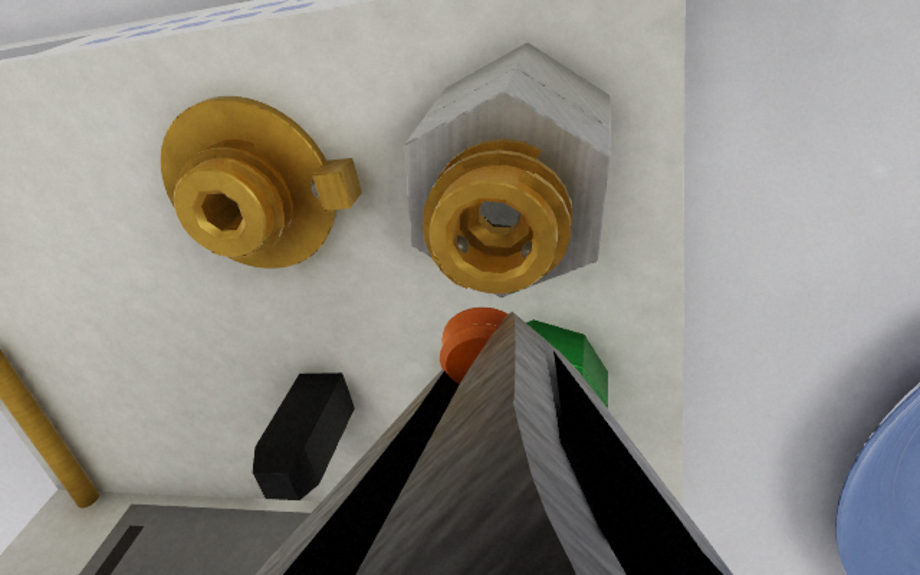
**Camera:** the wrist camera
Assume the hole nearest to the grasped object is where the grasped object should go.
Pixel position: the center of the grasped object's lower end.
(483, 334)
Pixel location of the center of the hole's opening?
(491, 241)
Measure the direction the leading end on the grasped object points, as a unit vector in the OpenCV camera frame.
[0.05, -0.56, 0.82]
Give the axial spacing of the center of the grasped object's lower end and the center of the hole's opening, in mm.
12.4
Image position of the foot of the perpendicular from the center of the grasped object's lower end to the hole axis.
(477, 284)
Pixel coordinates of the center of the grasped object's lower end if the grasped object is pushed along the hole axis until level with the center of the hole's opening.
(495, 288)
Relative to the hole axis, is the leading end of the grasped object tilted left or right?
Left
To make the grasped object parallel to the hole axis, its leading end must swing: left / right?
Right
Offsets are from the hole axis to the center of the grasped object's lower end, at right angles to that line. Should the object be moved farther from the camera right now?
No
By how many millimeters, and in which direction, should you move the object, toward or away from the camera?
8.3 mm toward the camera
